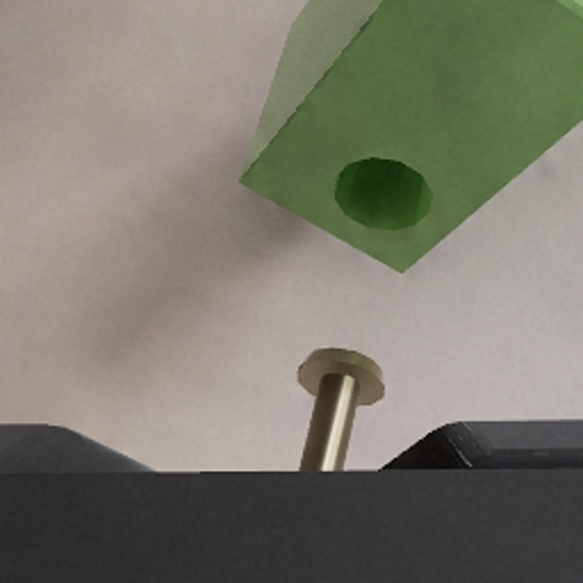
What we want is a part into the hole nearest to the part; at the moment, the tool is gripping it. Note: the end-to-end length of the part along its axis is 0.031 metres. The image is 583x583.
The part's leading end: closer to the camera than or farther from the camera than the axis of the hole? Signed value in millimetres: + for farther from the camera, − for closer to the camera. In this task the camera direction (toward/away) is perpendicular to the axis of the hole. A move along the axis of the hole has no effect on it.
-1.7
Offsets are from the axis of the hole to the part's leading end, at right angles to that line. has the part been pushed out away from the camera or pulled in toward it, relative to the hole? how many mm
pulled in toward the camera, 1.7 mm
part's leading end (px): [345, 361]
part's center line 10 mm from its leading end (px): [328, 438]
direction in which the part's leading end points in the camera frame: [0.22, -0.84, 0.50]
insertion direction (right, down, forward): [0.21, -0.79, 0.57]
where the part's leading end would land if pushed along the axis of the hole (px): [384, 186]
